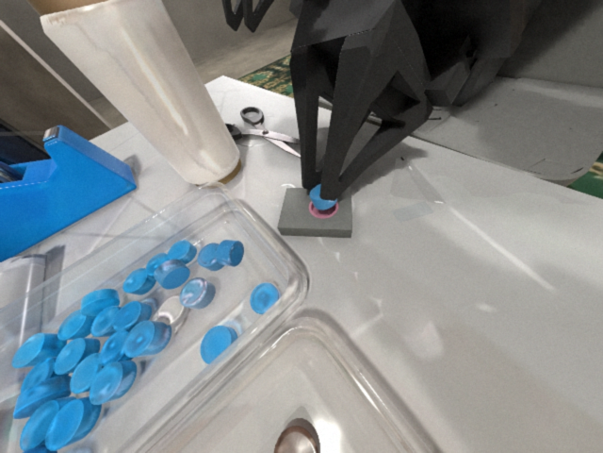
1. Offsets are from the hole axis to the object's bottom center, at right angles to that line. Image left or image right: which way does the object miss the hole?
Image right
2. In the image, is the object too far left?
No
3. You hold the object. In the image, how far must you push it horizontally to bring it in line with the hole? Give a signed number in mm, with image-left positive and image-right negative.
+1.9 mm
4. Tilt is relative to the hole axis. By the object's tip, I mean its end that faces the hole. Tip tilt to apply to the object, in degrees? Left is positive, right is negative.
+12°
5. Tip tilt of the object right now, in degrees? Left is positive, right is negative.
-12°
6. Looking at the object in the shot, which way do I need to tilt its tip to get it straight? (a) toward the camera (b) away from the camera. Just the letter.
b
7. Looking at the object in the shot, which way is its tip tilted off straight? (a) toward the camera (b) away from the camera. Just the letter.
a
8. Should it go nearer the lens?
Yes
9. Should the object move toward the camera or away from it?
toward
